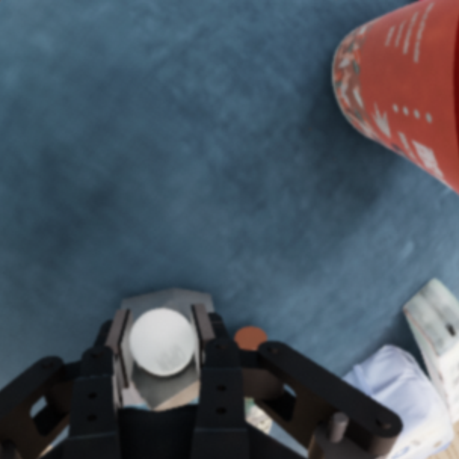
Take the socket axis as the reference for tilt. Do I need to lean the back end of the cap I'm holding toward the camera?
No.

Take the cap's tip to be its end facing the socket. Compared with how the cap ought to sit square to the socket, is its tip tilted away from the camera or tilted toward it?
Away from the camera

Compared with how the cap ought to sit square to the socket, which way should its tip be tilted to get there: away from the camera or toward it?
Toward it
